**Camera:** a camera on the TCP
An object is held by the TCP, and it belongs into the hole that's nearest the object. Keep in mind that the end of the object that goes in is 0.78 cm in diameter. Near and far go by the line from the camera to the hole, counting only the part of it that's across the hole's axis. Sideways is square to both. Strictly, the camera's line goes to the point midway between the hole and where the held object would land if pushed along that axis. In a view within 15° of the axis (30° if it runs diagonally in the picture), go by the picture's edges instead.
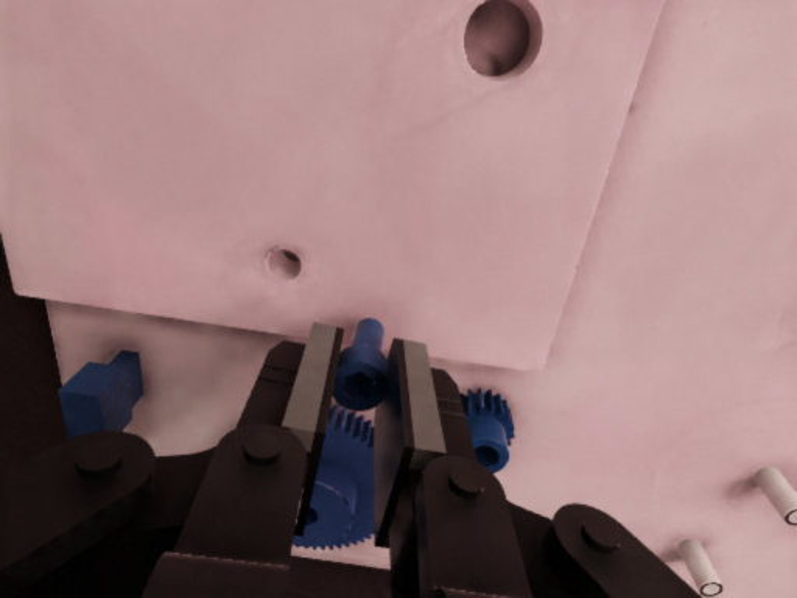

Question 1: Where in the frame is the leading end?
(369, 331)
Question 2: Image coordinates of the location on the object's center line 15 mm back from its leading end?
(363, 359)
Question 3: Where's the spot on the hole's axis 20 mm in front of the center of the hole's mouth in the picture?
(261, 299)
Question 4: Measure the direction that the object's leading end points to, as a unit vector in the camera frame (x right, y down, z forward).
[0.04, -0.38, 0.92]
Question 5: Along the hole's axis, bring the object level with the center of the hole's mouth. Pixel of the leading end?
(372, 316)
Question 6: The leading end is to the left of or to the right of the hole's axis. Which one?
Right
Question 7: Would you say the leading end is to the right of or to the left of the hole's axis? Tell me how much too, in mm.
Right, 26.6 mm
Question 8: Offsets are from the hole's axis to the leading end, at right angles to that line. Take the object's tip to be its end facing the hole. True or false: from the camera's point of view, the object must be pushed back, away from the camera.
False
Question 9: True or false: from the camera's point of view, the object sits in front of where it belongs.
False
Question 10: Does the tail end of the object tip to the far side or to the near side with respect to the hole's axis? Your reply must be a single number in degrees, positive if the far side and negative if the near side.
-5
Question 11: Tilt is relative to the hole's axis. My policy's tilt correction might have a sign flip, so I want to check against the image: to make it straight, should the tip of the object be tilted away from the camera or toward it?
The tip should be tilted toward the camera.
